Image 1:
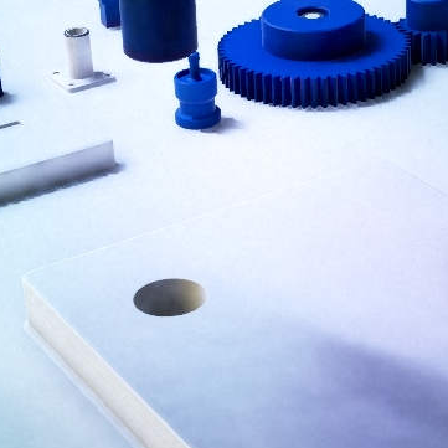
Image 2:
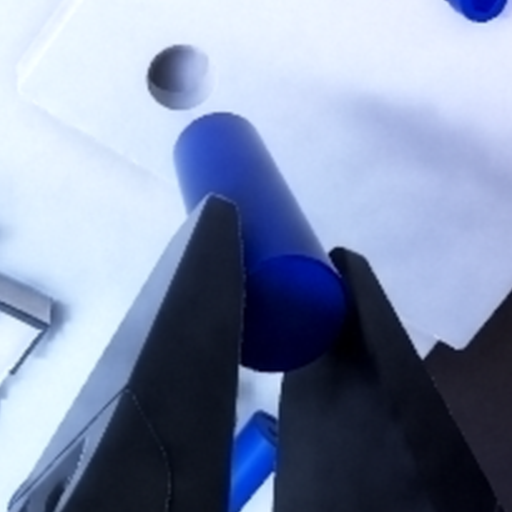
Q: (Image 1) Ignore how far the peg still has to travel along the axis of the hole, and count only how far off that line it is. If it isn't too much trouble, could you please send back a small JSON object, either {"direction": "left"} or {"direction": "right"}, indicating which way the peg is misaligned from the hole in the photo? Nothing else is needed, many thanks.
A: {"direction": "right"}
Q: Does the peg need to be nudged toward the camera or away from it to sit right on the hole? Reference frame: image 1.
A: Toward it
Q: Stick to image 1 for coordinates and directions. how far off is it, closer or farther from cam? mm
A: farther, 4 mm
